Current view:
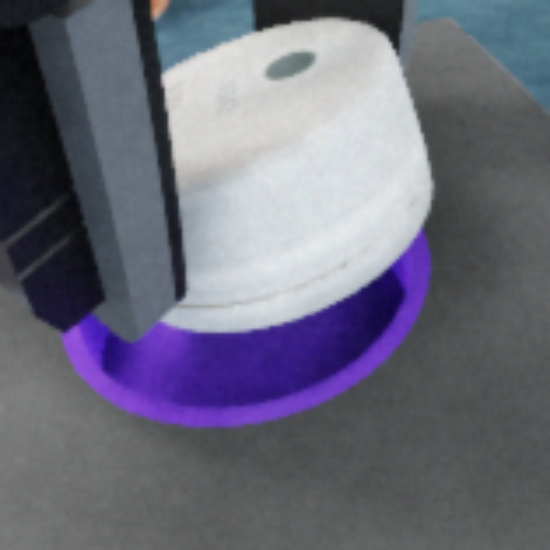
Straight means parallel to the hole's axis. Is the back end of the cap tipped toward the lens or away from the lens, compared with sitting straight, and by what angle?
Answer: Away from the lens, 6°

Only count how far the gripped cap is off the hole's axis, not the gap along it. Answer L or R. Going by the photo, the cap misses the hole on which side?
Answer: R

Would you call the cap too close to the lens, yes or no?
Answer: No

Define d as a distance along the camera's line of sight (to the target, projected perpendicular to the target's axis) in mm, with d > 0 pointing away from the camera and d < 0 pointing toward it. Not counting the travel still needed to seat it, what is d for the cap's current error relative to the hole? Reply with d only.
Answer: 3.2

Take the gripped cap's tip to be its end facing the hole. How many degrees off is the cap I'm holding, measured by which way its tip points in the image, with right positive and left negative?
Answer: 8°

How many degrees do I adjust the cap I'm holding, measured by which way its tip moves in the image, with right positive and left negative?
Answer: -8°

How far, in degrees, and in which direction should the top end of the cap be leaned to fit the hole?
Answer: 8° to the right
